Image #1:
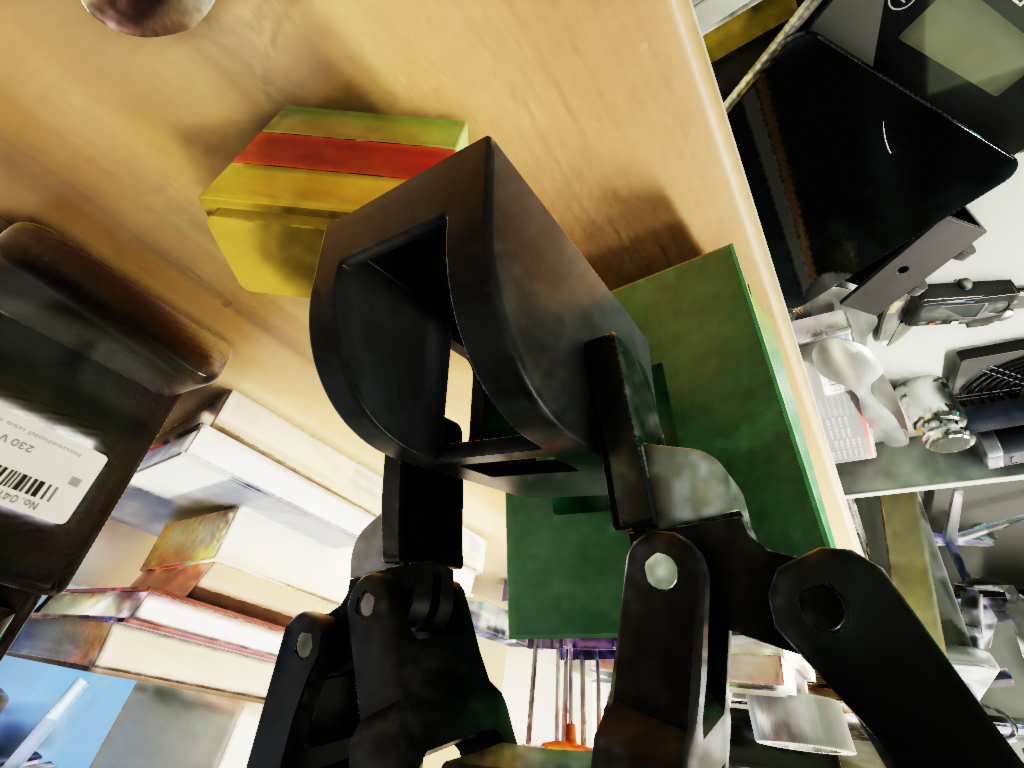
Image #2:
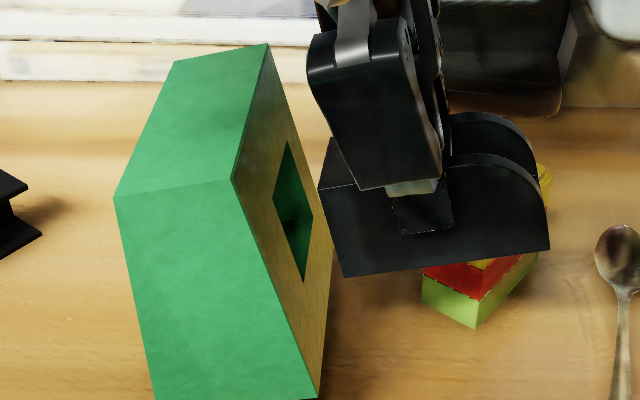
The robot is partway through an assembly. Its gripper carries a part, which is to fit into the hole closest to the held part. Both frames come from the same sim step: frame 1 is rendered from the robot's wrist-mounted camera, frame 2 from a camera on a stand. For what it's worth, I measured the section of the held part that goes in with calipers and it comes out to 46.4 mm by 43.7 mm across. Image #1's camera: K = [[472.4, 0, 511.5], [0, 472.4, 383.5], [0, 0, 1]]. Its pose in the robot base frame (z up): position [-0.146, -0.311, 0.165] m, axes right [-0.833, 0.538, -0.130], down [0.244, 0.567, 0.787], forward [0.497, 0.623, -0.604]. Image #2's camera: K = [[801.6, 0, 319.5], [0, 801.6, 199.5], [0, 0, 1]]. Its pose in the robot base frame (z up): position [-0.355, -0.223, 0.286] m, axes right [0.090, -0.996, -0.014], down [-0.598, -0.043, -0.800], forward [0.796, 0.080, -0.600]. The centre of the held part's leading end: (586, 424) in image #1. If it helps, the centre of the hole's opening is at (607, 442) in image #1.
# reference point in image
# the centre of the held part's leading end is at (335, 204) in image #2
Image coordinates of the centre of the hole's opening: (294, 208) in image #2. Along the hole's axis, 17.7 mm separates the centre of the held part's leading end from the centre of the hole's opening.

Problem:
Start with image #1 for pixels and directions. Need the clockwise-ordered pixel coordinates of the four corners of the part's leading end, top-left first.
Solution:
(524, 374), (649, 340), (668, 491), (523, 507)
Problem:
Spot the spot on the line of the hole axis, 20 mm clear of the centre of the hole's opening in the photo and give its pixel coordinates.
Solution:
(580, 423)
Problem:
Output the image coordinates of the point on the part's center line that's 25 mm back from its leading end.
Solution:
(545, 395)
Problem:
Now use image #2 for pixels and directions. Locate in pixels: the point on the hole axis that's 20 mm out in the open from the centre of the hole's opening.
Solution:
(340, 201)
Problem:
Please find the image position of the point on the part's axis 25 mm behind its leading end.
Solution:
(395, 196)
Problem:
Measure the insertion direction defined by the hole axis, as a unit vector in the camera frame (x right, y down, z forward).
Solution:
[-0.97, 0.14, 0.22]
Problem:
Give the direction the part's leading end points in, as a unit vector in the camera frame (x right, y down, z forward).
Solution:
[-0.96, 0.13, 0.23]
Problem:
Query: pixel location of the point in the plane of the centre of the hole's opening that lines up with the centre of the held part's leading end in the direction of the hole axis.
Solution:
(294, 210)
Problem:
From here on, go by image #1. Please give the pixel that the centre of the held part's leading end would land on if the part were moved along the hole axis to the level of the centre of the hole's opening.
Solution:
(609, 441)
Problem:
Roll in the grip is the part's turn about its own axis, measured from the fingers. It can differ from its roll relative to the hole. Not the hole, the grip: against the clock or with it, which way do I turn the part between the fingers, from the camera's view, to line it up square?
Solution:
against
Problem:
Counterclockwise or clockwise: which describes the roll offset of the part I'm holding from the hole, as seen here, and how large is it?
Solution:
Clockwise, 3.1°.
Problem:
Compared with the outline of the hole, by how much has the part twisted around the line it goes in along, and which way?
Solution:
Clockwise, 3.1°.
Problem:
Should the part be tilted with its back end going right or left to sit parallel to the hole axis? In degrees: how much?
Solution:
1.0 degrees left
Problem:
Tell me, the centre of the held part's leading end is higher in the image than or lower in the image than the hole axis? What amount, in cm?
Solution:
0.02 cm higher
